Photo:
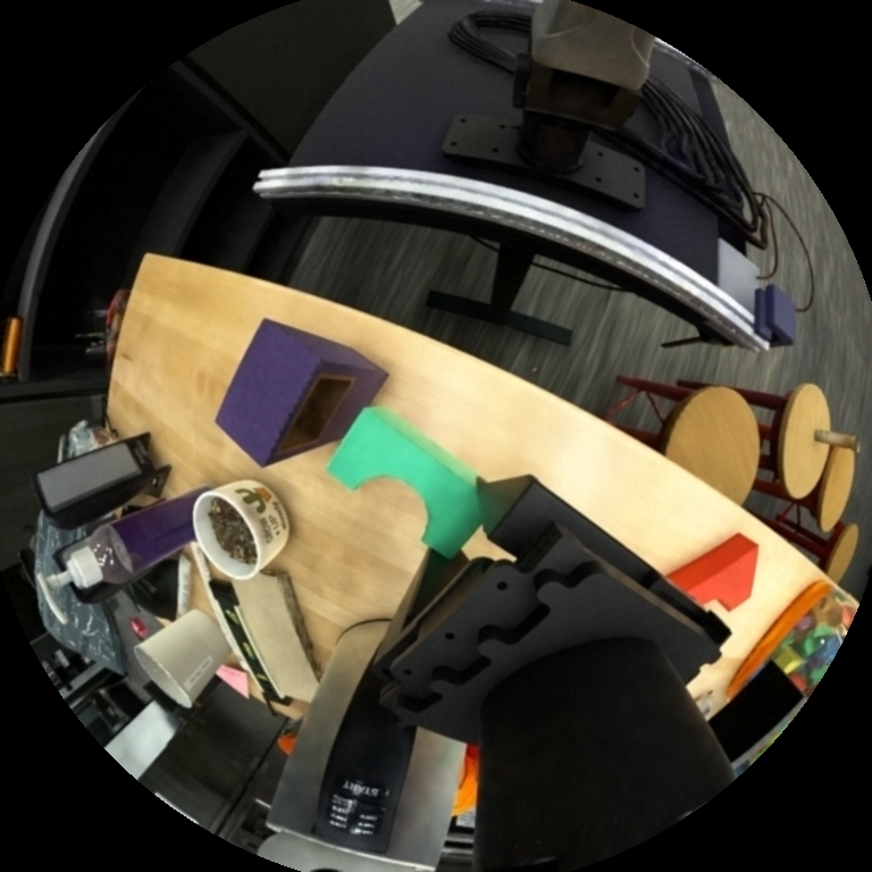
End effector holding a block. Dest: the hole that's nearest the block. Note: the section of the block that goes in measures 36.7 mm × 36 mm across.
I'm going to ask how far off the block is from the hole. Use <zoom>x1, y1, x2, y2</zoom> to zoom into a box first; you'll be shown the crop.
<zoom>220, 360, 540, 680</zoom>
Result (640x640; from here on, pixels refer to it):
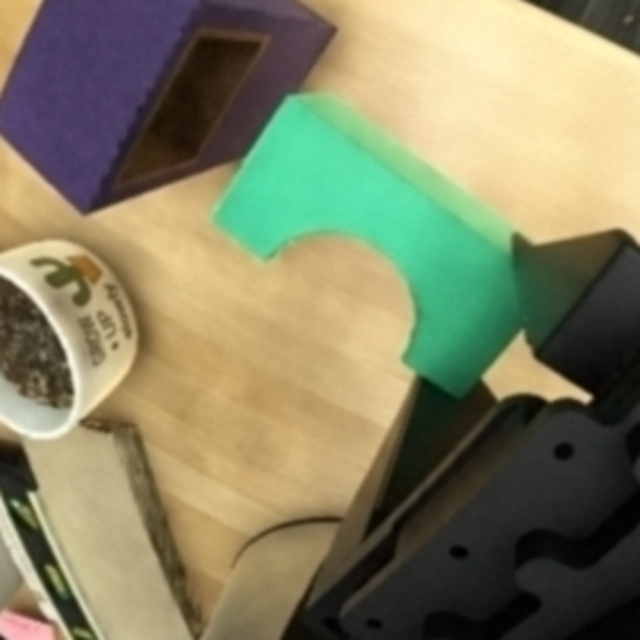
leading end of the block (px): [272, 150]
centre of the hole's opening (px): [195, 106]
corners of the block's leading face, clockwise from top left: [287, 93], [329, 91], [261, 193], [208, 219]
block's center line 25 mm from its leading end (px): [349, 208]
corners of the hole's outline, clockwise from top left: [198, 36], [265, 42], [194, 158], [118, 182]
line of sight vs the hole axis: 69°
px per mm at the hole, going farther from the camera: 1.3
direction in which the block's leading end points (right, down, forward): [-0.81, -0.59, 0.02]
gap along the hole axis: 23 mm
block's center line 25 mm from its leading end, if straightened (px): [349, 207]
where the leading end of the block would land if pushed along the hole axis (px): [206, 99]
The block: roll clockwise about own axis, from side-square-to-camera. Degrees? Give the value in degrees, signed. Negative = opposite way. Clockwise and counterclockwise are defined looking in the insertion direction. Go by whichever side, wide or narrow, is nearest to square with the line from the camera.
-17
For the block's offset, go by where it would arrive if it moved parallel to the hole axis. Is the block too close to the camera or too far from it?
Too far
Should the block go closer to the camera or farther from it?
Closer
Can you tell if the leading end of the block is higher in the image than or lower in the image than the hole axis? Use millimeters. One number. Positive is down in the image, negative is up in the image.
-3
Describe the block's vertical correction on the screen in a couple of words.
Move it down
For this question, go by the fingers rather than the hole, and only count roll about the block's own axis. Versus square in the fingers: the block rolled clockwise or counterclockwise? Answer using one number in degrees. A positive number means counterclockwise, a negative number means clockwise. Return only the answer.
-1
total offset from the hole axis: 5 mm
